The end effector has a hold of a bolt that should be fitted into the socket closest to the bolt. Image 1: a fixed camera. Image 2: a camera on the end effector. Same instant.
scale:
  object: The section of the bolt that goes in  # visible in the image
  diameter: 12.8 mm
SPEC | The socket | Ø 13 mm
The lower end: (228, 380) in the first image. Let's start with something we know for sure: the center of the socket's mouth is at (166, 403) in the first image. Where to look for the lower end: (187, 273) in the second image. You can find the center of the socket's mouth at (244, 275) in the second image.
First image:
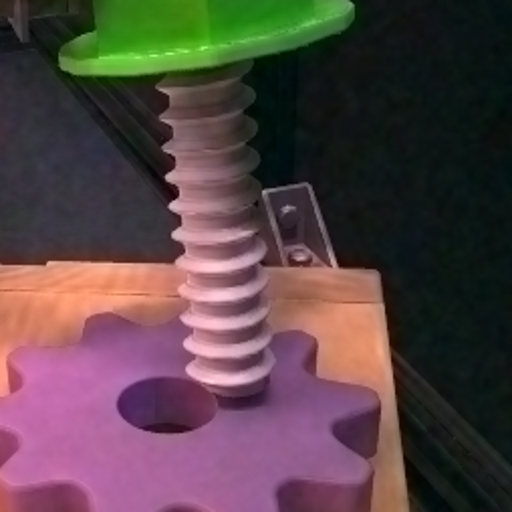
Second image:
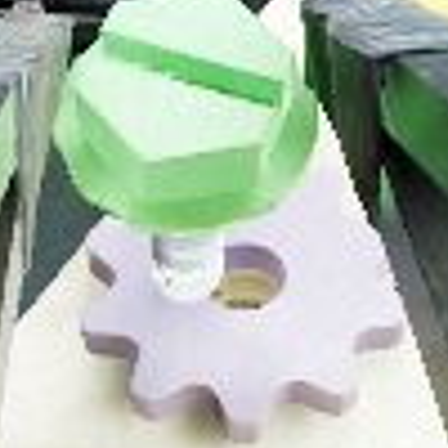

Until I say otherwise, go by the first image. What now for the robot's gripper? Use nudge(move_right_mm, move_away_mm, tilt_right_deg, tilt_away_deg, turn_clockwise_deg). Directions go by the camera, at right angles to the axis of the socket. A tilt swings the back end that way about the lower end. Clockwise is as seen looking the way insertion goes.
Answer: nudge(-8.1, -3.9, 5, -7, 0)
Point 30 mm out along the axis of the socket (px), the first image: (161, 206)
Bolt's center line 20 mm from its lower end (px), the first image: (215, 245)
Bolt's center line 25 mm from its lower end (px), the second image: (187, 203)
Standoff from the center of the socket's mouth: 1 mm
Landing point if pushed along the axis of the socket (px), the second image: (188, 277)
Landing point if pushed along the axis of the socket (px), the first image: (228, 388)
